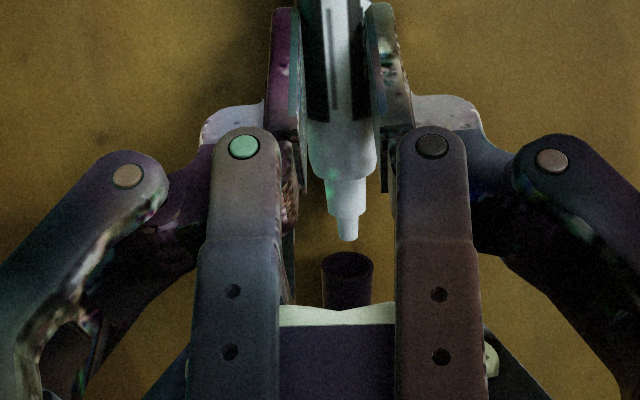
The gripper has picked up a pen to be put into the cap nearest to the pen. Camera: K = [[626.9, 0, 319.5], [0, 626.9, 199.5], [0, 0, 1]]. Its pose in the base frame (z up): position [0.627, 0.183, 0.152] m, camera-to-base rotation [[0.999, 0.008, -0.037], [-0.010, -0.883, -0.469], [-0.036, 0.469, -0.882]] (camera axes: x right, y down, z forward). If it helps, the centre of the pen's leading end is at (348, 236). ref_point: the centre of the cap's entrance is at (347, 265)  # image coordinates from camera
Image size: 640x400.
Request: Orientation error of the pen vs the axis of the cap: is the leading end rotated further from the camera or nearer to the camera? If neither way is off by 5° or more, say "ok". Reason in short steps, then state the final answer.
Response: If it were straight, the pen would be seen about 59° from end-on
It's seen about 58° from end-on
Its tail end leans 59 - 58 = 1° nearer to the camera, so its leading end points further from the camera
Answer: ok

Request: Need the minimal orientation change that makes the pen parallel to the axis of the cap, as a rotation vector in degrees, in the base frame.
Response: [-1, 0, -4]

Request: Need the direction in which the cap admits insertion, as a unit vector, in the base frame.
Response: [0.00, -1.00, 0.00]

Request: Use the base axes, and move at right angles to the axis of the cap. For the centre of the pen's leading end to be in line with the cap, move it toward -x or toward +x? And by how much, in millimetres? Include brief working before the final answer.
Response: Move to the right ≈ -0.2 mm, along [1.00, 0.00, 0.01]
Move further from the camera ≈ 0.1 mm, along [0.01, 0.00, -1.00]
x: -0.2 × 1.0 + 0.1 × 0.01 = -0.2 mm
Answer: 0.2 mm -x

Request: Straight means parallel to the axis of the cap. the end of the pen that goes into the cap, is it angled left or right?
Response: right

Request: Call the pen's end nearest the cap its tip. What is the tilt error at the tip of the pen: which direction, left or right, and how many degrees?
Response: Right, 4°

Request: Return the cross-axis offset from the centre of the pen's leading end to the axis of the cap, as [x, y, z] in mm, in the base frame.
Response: [-0.2, 0.0, -0.1]
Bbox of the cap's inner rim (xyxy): [326, 254, 368, 277]
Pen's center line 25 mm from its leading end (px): (343, 150)
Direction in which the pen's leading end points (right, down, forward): [0.07, 0.88, 0.48]
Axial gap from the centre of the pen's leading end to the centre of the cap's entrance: 9.4 mm
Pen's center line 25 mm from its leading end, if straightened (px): (349, 149)
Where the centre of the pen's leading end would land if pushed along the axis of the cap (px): (348, 265)
